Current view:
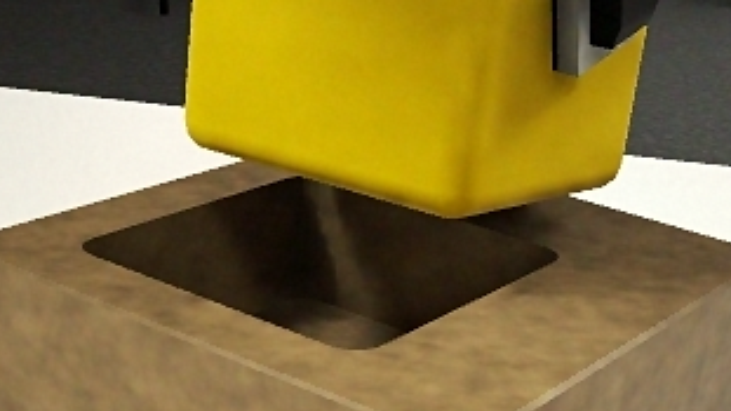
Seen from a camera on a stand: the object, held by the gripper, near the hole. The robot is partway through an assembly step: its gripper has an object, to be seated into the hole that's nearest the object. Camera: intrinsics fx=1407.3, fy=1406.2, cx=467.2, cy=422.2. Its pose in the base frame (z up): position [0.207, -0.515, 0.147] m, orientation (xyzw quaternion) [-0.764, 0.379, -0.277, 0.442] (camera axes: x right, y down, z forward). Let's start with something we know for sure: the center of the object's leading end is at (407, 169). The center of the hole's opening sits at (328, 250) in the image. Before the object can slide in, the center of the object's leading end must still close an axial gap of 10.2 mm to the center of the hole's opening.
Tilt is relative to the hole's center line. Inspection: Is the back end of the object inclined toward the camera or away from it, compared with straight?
The back end is inclined 6° away from the camera.
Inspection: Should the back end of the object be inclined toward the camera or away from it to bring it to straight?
The back end should be inclined 6° toward the camera.
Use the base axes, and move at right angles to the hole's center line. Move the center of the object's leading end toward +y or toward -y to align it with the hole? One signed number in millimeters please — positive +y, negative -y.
-2.2
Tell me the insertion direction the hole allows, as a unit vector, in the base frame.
[0.00, 0.00, -1.00]
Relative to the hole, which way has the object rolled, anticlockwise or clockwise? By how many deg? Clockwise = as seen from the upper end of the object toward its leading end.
anticlockwise, 1°
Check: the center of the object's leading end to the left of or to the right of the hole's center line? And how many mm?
right, 15.1 mm
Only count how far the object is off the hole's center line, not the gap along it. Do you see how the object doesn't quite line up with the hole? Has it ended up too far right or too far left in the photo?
It's ended up too far right.
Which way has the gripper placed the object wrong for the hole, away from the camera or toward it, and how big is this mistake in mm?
Away from the camera, 24.1 mm.
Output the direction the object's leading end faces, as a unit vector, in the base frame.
[-0.12, -0.01, -0.99]
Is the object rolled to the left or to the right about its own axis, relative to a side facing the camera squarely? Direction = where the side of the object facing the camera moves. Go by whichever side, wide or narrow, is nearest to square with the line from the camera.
left
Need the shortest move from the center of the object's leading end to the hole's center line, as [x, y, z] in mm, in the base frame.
[-28.4, -2.2, 0.0]
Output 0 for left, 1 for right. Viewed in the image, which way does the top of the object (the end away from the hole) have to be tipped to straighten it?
0
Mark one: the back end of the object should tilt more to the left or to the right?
left
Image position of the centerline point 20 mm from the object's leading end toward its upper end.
(419, 74)
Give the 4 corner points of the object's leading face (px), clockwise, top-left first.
(185, 148), (373, 127), (612, 190), (451, 225)
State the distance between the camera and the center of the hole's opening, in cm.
28.4 cm
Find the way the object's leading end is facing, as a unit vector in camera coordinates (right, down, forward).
[-0.14, 0.92, 0.36]
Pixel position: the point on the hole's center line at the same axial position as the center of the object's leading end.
(330, 201)
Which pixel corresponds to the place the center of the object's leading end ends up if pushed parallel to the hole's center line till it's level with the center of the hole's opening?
(403, 215)
